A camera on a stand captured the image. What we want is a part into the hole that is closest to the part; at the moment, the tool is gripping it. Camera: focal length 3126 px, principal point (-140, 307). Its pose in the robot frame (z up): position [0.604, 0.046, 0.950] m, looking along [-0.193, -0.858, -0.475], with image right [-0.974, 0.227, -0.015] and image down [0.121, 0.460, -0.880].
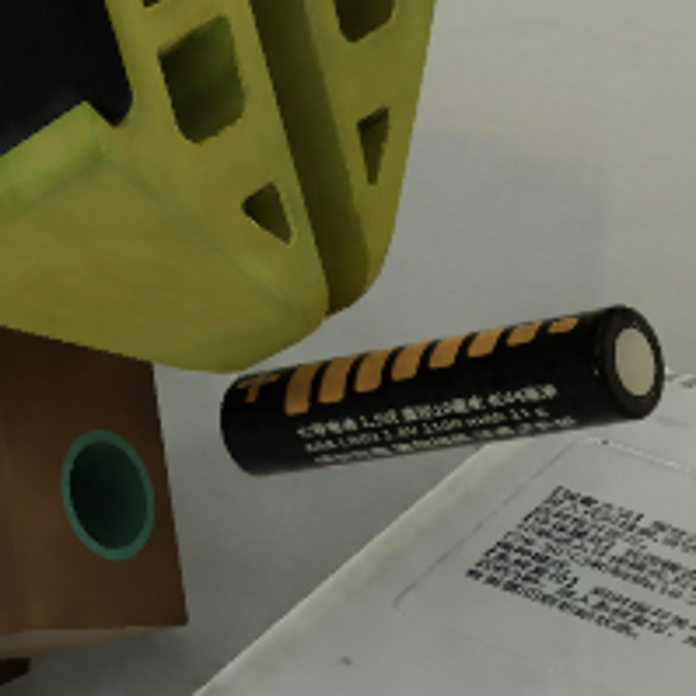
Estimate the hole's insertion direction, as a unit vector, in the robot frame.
[0.52, -0.67, -0.53]
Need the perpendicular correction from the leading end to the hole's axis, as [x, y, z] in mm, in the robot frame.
[-0.2, 1.8, -2.4]
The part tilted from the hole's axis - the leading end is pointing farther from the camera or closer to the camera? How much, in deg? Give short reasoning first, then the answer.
If it were straight, the part would be seen about 50° from end-on
It's seen about 50° from end-on
Its back end leans 50 - 50 = 0°
Answer: 0°
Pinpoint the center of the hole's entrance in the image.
(108, 494)
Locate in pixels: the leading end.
(243, 428)
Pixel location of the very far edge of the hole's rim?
(144, 485)
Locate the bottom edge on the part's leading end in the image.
(253, 478)
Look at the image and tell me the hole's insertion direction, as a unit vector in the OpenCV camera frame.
[-0.65, 0.22, 0.72]
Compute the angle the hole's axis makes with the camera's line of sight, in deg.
47
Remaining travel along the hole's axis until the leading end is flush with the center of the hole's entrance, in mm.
19.3 mm
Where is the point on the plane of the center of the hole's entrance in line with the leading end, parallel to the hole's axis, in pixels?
(101, 465)
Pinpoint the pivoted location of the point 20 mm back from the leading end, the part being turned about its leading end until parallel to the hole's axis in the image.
(404, 385)
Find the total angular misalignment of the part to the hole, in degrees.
4
